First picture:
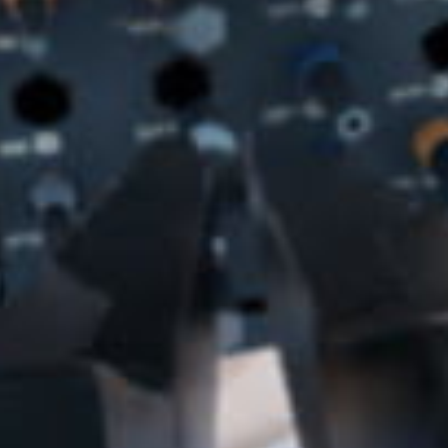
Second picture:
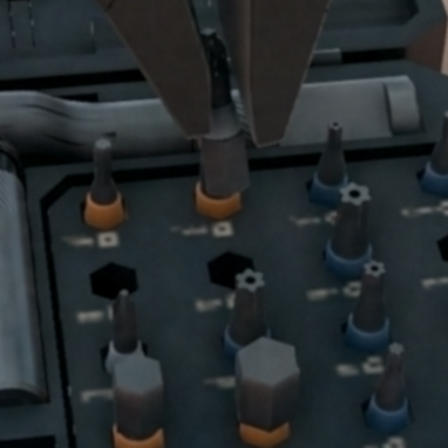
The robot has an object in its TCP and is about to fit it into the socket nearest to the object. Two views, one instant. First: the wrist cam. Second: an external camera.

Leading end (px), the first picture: (200, 125)
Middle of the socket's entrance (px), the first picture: (183, 84)
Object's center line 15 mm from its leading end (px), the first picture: (213, 169)
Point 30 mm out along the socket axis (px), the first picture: (235, 224)
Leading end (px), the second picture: (227, 185)
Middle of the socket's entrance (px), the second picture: (231, 270)
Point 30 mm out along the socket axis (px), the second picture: (237, 127)
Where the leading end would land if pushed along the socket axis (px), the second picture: (225, 255)
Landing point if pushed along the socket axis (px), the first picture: (177, 63)
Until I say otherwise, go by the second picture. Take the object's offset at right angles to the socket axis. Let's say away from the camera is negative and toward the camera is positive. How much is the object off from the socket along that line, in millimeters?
-3 mm
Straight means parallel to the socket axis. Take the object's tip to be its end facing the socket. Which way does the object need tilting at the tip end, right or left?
Left
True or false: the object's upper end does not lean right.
true
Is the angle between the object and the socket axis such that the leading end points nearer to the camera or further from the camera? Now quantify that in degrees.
14° nearer
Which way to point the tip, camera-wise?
Away from the camera.
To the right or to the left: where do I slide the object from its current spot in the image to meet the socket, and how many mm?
To the right, 1 mm
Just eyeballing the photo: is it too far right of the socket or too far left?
It's too far left.
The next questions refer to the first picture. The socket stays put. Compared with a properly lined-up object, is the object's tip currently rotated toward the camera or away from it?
The tip is rotated 16° away from the camera.
